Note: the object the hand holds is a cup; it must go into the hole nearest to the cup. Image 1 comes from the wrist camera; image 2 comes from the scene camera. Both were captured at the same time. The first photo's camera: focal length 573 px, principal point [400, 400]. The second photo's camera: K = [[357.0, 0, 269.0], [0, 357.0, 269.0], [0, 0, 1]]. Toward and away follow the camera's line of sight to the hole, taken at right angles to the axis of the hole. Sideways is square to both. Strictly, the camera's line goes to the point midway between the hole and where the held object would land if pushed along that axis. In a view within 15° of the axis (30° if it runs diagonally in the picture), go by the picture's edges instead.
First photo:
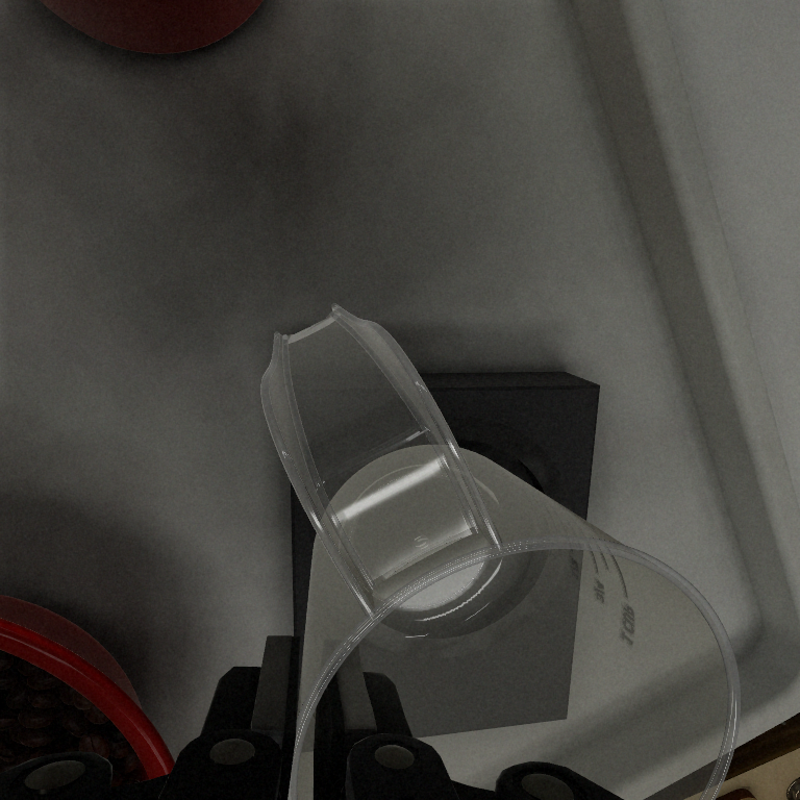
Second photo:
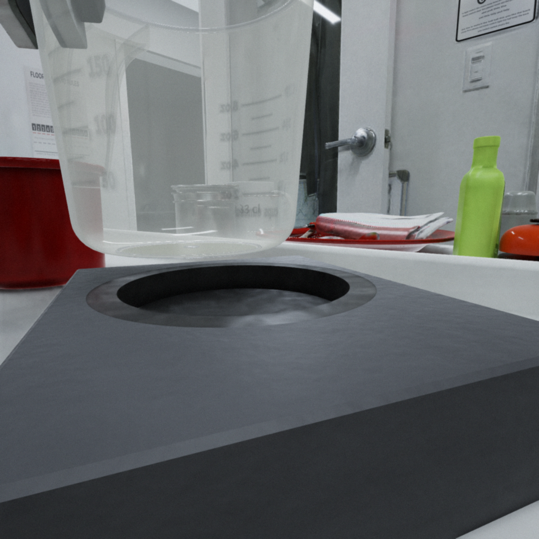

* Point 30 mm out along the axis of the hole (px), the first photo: [478, 590]
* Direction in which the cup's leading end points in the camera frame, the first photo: [-0.18, -0.21, 0.96]
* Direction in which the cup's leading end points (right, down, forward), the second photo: [0.01, 0.99, 0.16]
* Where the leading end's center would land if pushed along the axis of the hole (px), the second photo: [193, 282]
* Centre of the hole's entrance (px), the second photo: [236, 282]
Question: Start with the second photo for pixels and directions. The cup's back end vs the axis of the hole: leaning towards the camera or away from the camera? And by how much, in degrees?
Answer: Away, 1°
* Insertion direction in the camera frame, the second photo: [0.01, 0.99, 0.17]
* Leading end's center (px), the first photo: [420, 540]
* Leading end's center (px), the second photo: [191, 249]
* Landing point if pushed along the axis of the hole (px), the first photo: [413, 526]
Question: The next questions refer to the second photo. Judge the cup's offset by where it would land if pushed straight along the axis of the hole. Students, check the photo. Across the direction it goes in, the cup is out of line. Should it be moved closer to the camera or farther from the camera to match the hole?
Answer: Closer
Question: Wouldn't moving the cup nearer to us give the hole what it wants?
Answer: Yes
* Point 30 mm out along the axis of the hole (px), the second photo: [234, 189]
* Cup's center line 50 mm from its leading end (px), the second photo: [184, 88]
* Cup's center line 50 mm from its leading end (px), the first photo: [468, 637]
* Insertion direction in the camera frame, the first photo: [-0.18, -0.22, 0.96]
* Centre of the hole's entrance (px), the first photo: [450, 543]
